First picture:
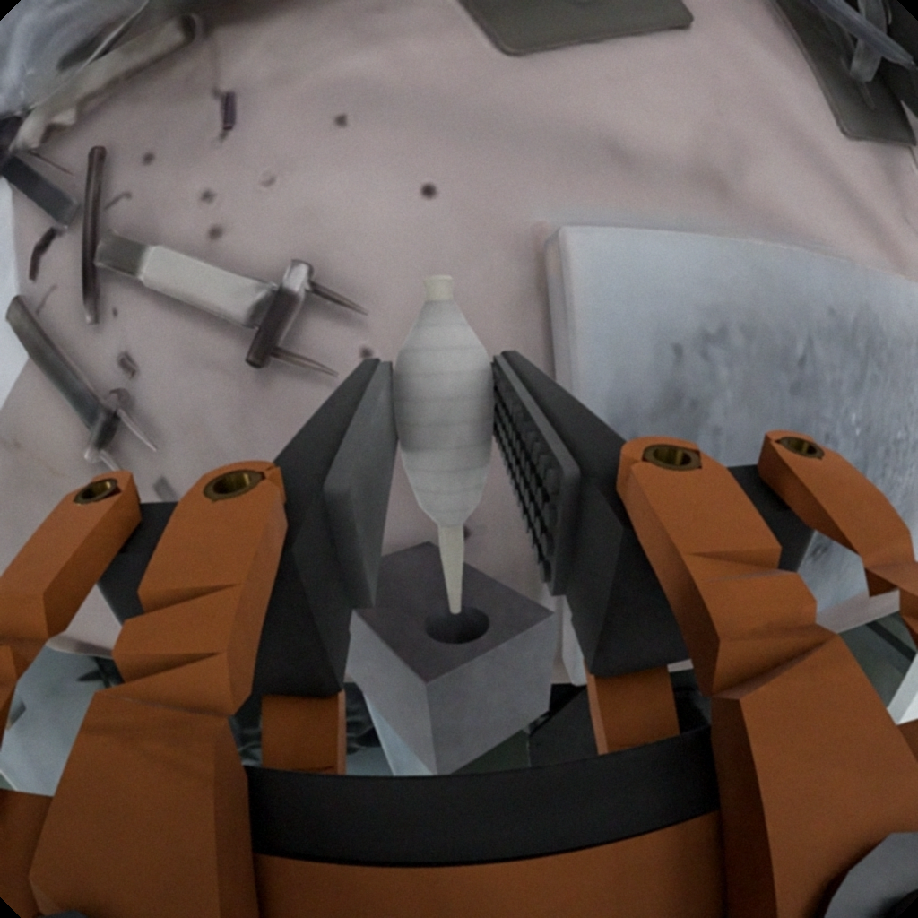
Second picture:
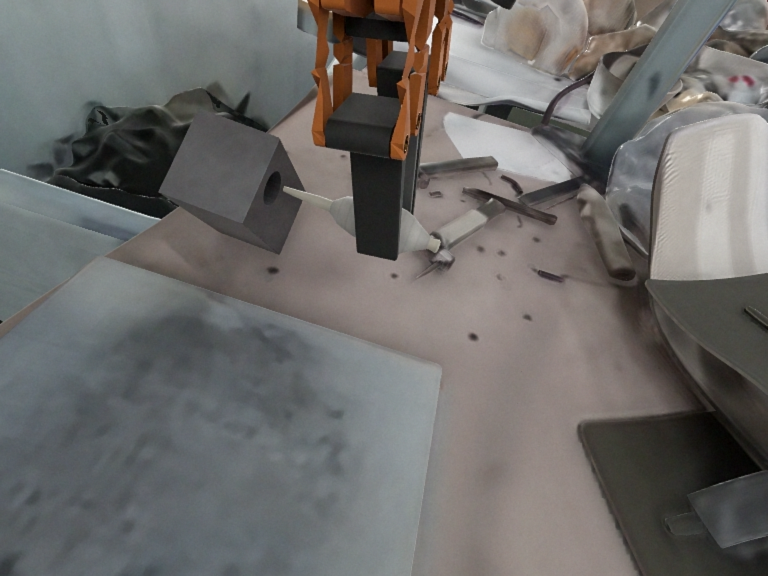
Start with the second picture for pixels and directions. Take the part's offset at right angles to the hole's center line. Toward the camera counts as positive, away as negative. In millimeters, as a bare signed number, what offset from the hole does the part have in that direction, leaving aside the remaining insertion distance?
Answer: 1.8

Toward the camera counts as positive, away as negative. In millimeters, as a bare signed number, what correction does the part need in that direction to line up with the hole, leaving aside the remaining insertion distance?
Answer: -1.8

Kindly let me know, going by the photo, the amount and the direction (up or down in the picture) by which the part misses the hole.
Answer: Up, 2.4 mm
